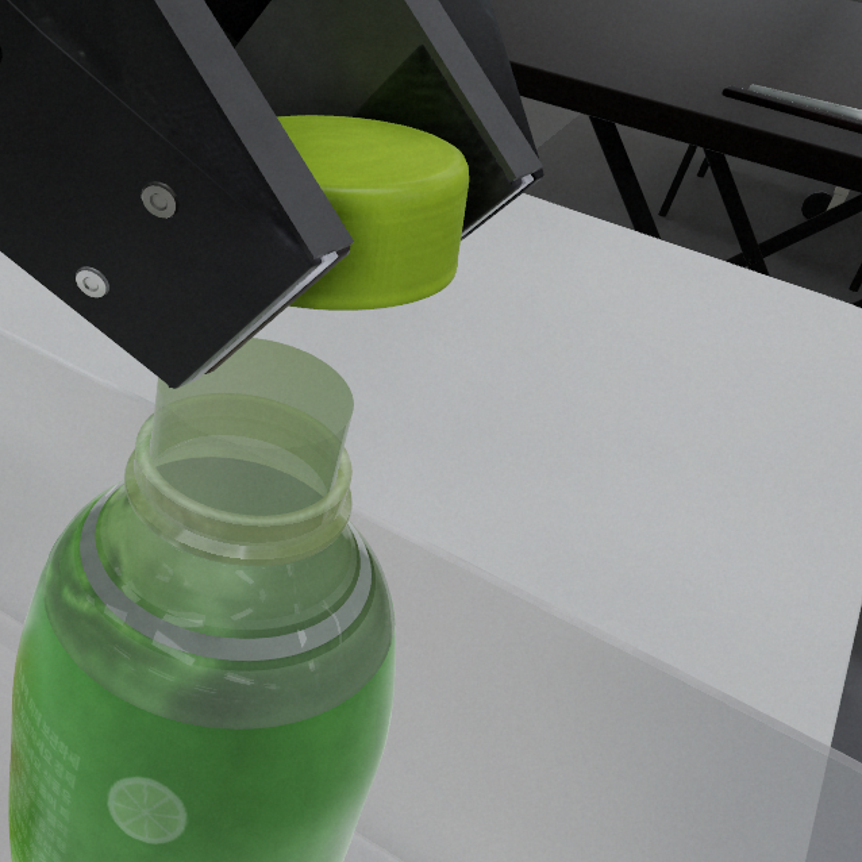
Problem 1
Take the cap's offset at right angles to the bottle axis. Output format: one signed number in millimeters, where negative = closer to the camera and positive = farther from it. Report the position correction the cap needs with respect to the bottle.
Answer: 3.5
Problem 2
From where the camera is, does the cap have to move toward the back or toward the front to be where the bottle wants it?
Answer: back
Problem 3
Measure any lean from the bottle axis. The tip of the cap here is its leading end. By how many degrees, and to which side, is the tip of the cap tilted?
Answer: 6° to the right
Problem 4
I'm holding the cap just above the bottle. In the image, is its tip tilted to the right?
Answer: Yes
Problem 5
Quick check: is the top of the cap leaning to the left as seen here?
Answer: Yes.
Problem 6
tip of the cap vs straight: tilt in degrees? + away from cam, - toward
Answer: -5°
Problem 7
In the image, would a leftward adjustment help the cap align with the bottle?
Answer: Yes
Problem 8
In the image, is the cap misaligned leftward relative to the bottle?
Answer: No
